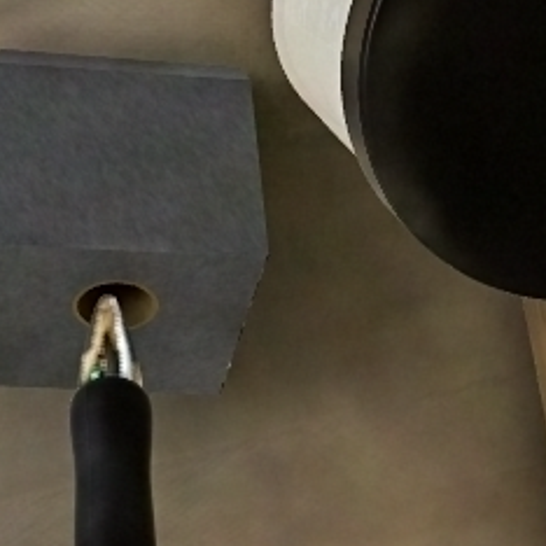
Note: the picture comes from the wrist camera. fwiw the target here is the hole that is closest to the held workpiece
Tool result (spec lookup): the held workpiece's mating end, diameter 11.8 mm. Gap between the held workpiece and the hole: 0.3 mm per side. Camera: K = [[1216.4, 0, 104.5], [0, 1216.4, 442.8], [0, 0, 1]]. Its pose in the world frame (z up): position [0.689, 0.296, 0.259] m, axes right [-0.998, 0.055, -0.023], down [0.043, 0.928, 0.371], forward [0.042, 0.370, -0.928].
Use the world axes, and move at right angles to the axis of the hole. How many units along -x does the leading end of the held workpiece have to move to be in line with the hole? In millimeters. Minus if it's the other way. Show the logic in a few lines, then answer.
Move right ≈ 1.2 mm, along [-1.00, 0.03, -0.02]
Move to the far side ≈ 12.9 mm, along [0.04, 0.79, -0.62]
x: 1.2 × -1.0 + 12.9 × 0.04 = -0.7 mm
Answer: +0.7
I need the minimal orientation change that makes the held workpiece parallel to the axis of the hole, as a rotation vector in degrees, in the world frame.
[-4, 0, 0]
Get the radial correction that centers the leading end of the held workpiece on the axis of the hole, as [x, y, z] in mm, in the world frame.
[-0.7, 10.1, -8.0]
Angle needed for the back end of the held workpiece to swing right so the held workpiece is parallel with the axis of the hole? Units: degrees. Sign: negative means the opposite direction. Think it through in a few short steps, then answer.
Leading end at (107, 299)
30 mm back along its center line: (112, 467)
If it were straight, that would be at (110, 474)
The difference has a component of 1.8 px right
At about 7.28 px/mm, that's 1.8 / 7.28 = 0.2 mm
Its back end leans asin(0.2 / 30) = 0° that way
Answer: 0
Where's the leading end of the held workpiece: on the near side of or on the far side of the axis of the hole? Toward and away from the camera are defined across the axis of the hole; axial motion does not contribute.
Near side
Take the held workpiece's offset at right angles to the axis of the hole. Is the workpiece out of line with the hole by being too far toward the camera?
Yes
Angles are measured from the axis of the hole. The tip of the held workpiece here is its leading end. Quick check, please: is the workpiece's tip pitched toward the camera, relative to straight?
No
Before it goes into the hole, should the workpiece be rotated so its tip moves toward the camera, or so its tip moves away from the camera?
It should be rotated so its tip moves toward the camera.
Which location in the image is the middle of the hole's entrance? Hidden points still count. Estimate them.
(115, 306)
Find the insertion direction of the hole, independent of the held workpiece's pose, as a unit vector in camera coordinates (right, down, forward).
[-0.02, -0.86, 0.50]
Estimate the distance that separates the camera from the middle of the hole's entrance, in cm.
19.9 cm
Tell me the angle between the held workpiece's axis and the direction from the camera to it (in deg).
50 degrees
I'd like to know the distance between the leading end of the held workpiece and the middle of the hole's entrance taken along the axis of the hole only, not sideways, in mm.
8.2 mm
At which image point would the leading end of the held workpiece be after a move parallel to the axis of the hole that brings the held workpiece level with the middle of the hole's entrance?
(106, 256)
